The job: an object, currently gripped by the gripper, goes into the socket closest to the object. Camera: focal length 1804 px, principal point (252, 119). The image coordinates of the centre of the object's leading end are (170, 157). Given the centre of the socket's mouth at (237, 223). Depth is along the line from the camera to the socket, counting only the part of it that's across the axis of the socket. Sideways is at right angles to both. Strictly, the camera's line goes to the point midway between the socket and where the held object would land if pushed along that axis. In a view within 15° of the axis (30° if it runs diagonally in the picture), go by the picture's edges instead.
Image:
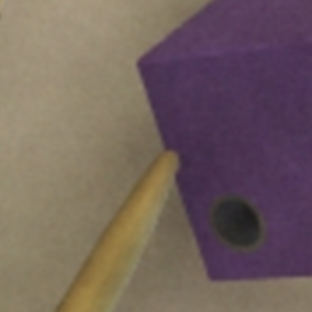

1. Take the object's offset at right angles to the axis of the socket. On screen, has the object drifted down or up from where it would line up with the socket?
Up
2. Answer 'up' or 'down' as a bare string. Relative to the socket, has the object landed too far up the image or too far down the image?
up
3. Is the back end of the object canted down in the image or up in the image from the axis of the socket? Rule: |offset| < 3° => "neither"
down
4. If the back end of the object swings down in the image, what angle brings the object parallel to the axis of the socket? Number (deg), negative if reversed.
-12
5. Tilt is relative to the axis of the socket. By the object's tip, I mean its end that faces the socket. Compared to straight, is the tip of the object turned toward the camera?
No
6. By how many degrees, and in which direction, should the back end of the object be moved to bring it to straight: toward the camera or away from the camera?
2°, away from the camera
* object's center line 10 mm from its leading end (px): (138, 215)
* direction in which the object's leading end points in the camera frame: [0.27, -0.53, 0.80]
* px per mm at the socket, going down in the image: 10.0
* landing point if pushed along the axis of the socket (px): (179, 149)
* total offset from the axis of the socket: 9 mm
